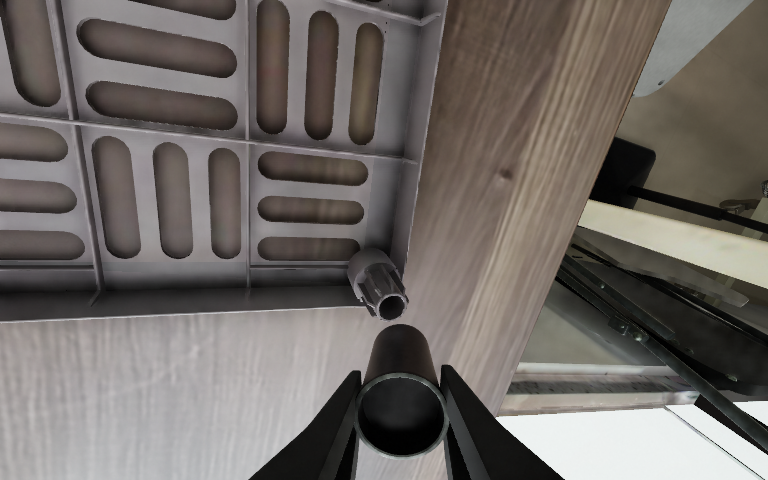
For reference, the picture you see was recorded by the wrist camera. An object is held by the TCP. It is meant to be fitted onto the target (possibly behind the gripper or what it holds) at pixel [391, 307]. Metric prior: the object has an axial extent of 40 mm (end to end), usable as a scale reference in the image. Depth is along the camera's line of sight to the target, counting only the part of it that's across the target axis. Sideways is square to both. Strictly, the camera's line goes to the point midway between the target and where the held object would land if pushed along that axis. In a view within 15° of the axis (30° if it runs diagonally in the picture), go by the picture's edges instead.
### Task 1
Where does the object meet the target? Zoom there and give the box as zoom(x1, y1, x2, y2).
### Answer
zoom(280, 250, 510, 480)
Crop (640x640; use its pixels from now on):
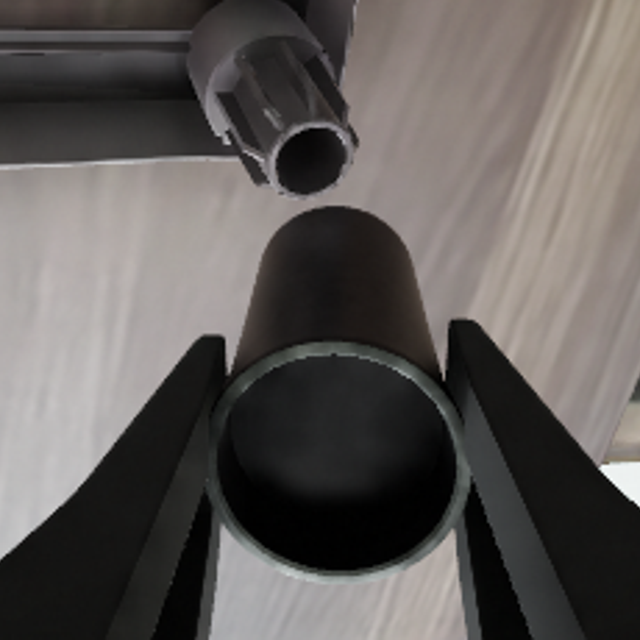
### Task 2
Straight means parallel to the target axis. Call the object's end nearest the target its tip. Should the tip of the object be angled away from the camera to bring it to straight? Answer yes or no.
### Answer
no
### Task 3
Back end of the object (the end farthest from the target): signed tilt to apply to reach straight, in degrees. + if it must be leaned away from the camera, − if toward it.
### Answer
19.3°
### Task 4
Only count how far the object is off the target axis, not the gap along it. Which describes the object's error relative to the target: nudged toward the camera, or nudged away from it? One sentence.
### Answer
It's nudged away from the camera.
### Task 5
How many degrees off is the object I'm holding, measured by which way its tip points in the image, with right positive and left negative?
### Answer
13.1°
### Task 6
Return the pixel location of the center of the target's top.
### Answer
x=310, y=160
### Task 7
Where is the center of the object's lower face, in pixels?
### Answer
x=336, y=274
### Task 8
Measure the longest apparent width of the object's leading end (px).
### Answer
155
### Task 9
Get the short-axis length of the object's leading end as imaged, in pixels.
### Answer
143
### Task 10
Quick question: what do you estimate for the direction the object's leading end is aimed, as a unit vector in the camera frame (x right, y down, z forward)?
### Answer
[0.05, -0.16, 0.99]
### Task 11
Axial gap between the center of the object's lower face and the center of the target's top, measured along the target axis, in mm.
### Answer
11.4 mm
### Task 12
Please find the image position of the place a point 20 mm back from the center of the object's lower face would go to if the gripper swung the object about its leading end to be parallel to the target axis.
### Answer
x=390, y=374
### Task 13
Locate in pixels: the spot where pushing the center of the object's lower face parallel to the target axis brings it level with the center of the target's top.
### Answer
x=311, y=228
